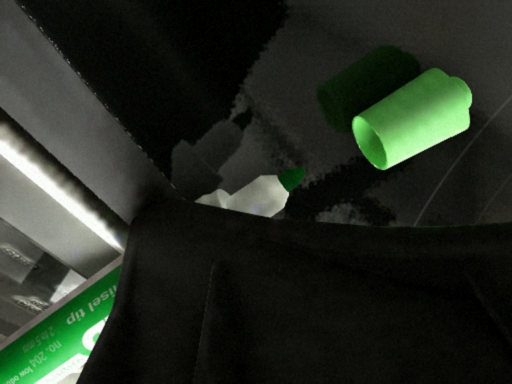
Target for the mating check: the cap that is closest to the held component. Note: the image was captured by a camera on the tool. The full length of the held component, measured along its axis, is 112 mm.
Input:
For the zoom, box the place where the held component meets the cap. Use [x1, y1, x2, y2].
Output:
[190, 40, 430, 280]
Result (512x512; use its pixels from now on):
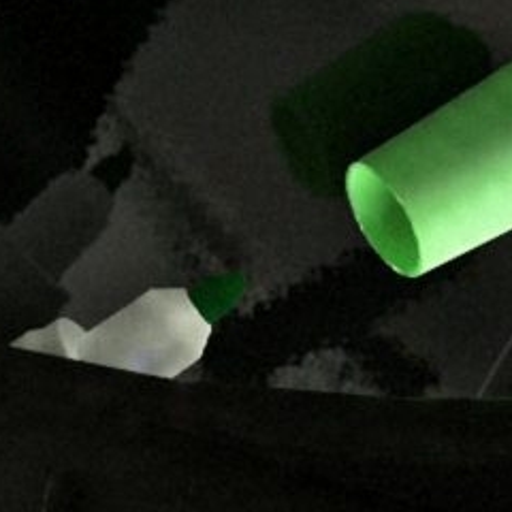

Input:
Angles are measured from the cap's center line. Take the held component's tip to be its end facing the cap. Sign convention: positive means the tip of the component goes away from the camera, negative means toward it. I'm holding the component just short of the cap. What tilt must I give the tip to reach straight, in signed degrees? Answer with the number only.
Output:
15.6

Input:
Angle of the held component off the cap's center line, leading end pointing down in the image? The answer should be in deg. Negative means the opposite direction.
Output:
-5.3

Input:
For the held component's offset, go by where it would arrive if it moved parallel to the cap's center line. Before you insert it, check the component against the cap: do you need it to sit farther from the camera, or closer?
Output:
Farther
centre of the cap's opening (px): (382, 220)
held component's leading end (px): (243, 275)
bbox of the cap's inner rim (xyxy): [348, 168, 419, 272]
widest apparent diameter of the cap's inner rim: 117 px
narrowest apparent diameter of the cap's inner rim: 44 px
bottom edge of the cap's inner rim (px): (412, 272)
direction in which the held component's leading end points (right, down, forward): [0.80, -0.57, -0.18]
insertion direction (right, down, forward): [0.87, -0.49, 0.09]
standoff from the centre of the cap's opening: 20.4 mm
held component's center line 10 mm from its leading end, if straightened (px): (162, 321)
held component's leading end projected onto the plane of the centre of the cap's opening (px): (404, 185)
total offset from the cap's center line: 10.8 mm
